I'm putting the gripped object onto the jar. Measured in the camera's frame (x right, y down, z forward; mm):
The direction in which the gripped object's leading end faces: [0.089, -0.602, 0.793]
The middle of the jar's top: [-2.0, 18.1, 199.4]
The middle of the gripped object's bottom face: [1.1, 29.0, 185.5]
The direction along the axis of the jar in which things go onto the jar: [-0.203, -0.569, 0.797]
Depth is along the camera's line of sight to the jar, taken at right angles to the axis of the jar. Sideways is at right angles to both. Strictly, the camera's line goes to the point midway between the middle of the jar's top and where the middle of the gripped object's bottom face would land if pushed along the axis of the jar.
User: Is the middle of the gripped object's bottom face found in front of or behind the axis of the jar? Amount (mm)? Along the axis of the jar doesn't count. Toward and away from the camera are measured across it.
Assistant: behind, 0.7 mm
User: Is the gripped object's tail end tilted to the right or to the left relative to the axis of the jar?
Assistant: left
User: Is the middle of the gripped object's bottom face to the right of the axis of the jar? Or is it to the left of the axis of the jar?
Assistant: left
